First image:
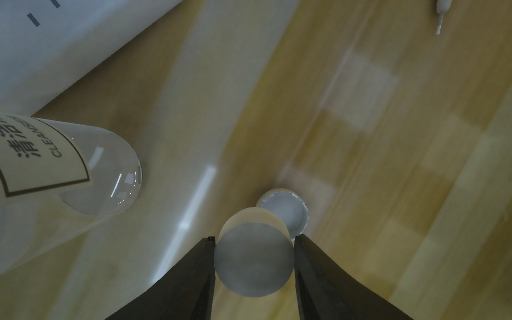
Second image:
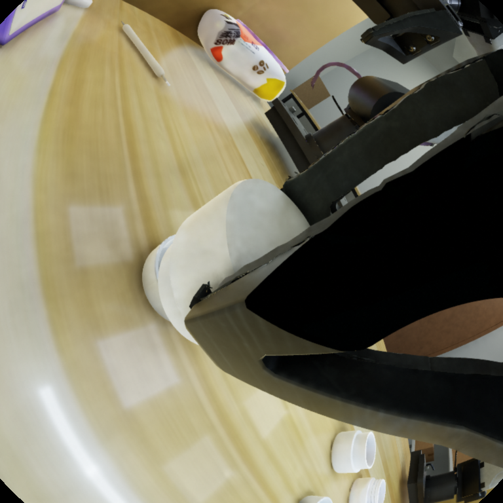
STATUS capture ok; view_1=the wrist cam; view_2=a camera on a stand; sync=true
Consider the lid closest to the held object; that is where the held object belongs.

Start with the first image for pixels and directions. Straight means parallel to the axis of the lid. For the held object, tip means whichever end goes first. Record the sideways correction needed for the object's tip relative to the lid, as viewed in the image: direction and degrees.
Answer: Left, 5°
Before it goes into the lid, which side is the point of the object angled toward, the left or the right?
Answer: It's angled toward the right.
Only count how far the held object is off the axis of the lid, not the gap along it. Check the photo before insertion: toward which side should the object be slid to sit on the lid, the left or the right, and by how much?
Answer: The right, 17.8 mm
